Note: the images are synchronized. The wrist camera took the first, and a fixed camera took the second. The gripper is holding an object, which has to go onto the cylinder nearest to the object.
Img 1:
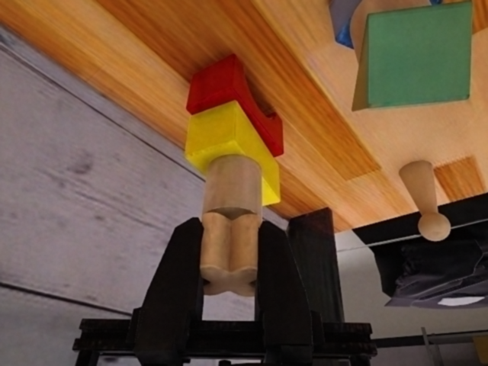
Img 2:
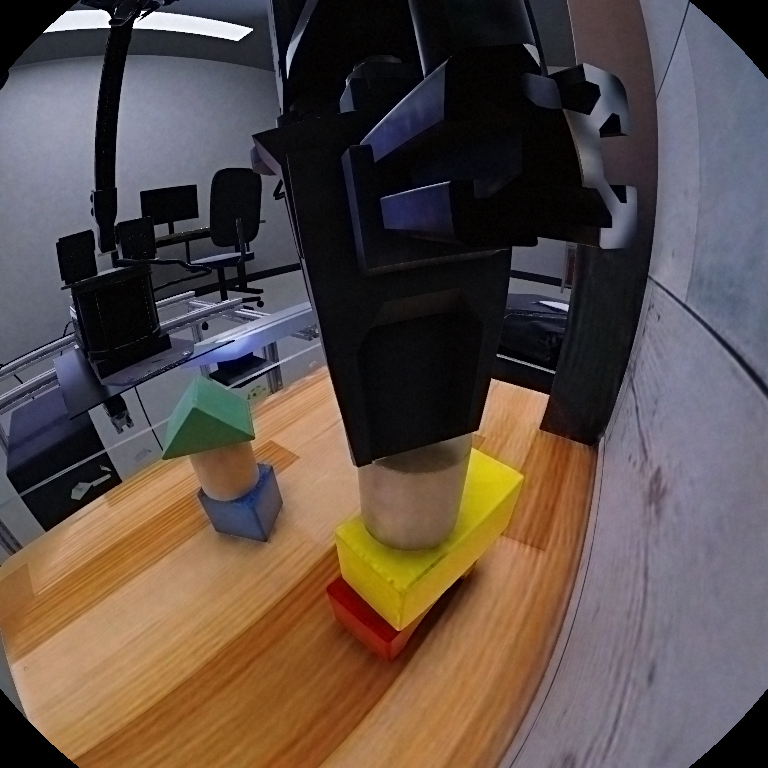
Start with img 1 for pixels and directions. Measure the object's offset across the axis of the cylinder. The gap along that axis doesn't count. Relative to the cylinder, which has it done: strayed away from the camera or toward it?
toward

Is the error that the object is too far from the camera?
No

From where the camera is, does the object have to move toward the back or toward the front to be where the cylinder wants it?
back

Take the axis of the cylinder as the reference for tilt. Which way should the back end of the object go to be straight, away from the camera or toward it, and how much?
Away from the camera, 8.0 degrees.
